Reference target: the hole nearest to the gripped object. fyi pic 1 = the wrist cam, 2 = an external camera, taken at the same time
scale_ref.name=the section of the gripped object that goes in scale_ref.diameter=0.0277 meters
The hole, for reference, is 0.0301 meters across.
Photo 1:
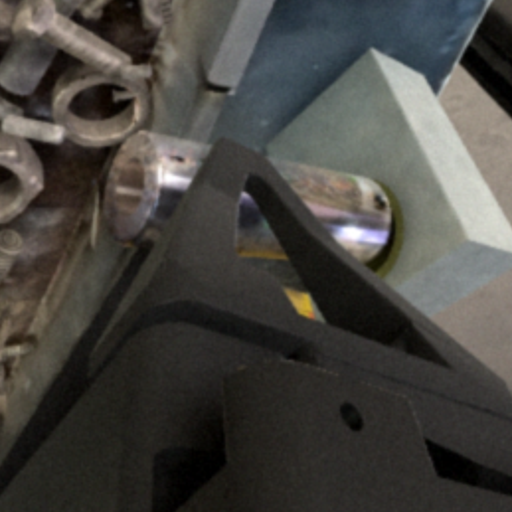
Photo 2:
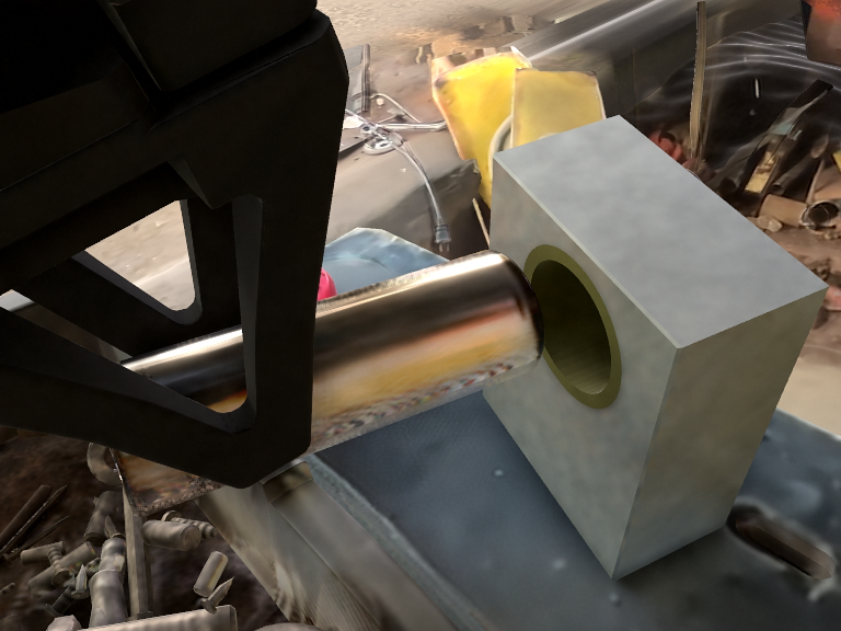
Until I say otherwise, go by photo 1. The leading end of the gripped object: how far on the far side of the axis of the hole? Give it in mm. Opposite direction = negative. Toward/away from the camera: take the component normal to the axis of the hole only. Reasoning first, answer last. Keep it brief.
Photo 1: leading end at [358, 220], hole at [359, 232]
Photo 2: leading end at [508, 310], hole at [568, 327]
Let g be the gap along the axis, d the offset away from photo 1's camera, and s the offset downward in photo 1
s ≈ -3.7 mm
In photo 1 it looks 0.9 mm out along the axis: 0.67 g + 0.74 d + 0.01 s = 0.9
In photo 2 it looks -7.9 mm across the axis (down is positive): 1.0 d + 0.08 s = -7.9
Solving: g = 9.8 mm, d = -7.6 mm
Answer: -7.6

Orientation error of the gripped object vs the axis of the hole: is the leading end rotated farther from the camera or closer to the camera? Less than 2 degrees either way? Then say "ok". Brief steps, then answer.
If it were straight, the gripped object would be seen about 42° from end-on
It's seen about 41° from end-on
Its back end leans 42 - 41 = 1° closer to the camera, so its leading end points farther from the camera
Answer: ok

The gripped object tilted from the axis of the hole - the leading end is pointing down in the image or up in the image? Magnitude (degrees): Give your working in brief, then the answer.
Leading end at [358, 220]
50 mm back along its center line: [234, 203]
If it were straight, that would be at [236, 185]
The difference has a component of 18.4 px down in the image
At about 3.77 px/mm, that's 18.4 / 3.77 = 4.9 mm
Its back end leans asin(4.9 / 50) = 6° that way, so its leading end points up in the image
Answer: Up, 6 degrees

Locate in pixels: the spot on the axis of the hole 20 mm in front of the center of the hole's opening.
[317, 221]

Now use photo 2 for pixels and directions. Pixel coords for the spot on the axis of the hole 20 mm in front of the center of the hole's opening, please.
[484, 360]

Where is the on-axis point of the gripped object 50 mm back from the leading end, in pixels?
[286, 389]

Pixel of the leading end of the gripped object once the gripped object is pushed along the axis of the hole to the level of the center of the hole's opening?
[548, 295]

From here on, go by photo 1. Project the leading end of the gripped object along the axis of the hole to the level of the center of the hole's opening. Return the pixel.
[378, 225]
